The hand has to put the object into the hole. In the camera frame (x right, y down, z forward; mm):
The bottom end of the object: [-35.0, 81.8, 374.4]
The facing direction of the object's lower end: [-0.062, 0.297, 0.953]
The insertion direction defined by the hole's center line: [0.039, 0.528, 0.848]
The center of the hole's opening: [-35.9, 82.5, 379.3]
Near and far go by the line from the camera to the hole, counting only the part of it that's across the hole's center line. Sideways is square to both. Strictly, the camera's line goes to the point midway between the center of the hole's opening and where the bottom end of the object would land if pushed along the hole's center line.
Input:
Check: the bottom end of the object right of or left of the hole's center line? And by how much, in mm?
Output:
0 mm
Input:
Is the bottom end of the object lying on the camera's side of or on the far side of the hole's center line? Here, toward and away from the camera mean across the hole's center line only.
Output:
Camera's side
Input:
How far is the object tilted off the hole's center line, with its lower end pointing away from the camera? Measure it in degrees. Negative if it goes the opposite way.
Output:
+15.7
